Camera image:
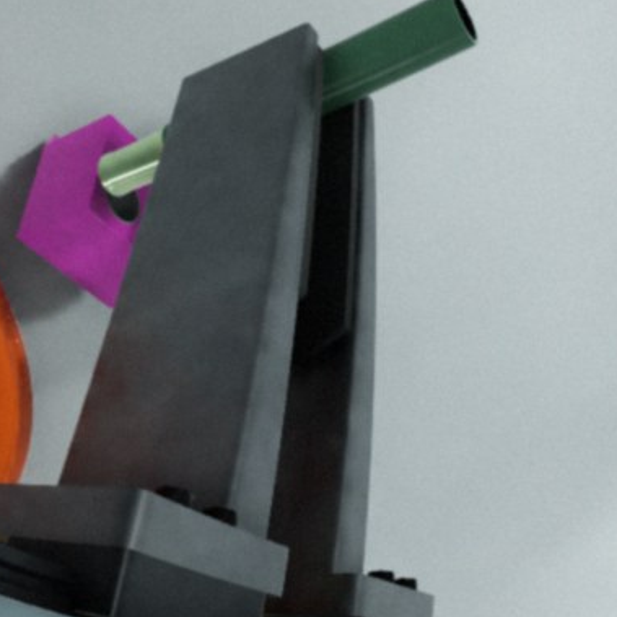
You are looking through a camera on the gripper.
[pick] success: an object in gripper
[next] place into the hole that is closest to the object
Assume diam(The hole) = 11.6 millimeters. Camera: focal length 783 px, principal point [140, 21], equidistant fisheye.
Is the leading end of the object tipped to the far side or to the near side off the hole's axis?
far side

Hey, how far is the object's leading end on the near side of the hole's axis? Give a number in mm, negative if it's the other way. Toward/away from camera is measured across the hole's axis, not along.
8

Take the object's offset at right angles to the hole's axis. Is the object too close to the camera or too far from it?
Too close

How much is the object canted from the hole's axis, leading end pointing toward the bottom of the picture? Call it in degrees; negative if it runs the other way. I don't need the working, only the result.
-1
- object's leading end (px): [111, 176]
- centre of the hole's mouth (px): [123, 198]
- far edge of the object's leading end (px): [123, 171]
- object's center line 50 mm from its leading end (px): [303, 91]
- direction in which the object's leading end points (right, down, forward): [-0.75, 0.42, 0.51]
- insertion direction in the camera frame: [-0.77, 0.43, 0.47]
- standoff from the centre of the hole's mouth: 5 mm
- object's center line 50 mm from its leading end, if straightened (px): [307, 87]
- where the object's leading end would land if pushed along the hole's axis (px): [93, 183]
